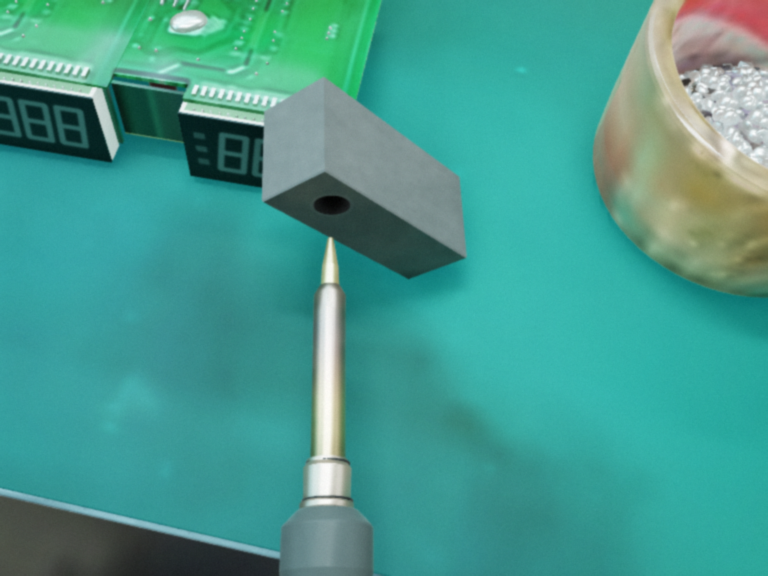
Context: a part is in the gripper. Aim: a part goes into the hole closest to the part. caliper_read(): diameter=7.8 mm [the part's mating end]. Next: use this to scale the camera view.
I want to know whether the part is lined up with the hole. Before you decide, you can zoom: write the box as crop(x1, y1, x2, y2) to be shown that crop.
crop(230, 150, 400, 320)
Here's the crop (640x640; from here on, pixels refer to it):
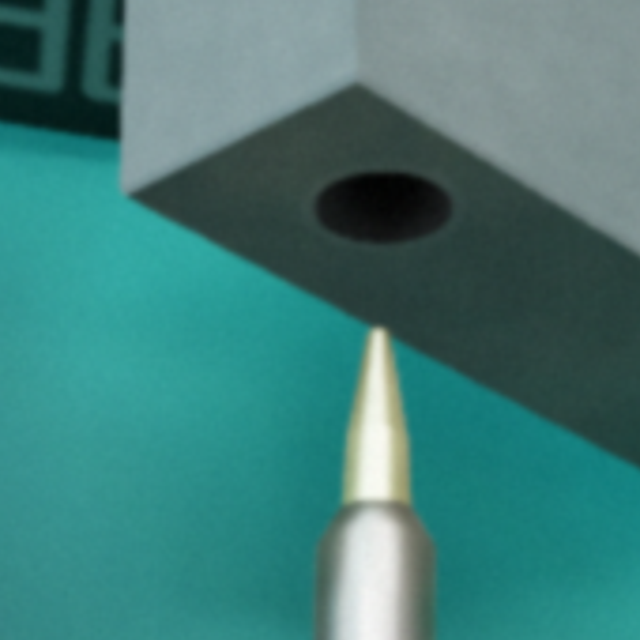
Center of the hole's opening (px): x=383, y=208
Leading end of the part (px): x=378, y=327
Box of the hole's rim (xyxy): [313, 171, 453, 243]
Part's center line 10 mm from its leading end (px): x=377, y=463
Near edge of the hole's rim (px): x=383, y=171
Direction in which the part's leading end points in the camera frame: [-0.02, -0.90, 0.43]
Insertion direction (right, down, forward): [-0.04, -0.91, 0.42]
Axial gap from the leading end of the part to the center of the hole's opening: 6.2 mm
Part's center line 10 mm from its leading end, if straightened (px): x=380, y=463

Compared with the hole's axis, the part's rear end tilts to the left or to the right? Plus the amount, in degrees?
1° left

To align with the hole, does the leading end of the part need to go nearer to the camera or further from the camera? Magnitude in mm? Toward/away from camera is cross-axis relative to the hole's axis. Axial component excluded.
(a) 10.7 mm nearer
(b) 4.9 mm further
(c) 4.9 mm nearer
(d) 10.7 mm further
c

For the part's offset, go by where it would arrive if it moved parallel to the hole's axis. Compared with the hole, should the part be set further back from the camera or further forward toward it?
Further forward

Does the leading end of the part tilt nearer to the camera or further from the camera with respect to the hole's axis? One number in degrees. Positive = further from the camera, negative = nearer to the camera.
0
